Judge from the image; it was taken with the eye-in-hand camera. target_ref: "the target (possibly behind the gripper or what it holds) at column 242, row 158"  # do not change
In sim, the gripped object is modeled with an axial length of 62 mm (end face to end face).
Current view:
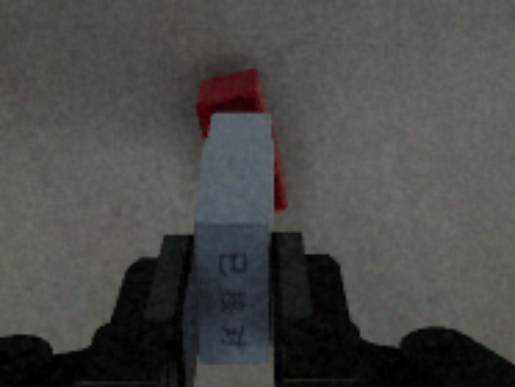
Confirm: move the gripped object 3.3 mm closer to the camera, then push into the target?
No. That move goes the wrong way. Twist the gripped object 13.3 degrees counterclockwise, as seen from its back end. Shift the gripped object 3.3 mm farther from the camera. Then guide it straight in.

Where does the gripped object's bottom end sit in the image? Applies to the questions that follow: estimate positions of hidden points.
(242, 175)

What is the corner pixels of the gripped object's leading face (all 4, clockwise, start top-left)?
(211, 112), (271, 112), (272, 235), (215, 235)

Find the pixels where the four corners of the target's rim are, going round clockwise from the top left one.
(198, 106), (254, 93), (284, 207), (230, 219)

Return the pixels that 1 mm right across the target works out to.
3.6

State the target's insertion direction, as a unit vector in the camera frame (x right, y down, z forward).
[0.05, -0.21, 0.98]

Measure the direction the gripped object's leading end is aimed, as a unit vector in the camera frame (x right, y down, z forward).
[0.05, -0.22, 0.98]

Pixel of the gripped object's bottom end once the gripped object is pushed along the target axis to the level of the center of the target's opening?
(244, 147)

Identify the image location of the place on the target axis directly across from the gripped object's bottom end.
(240, 187)
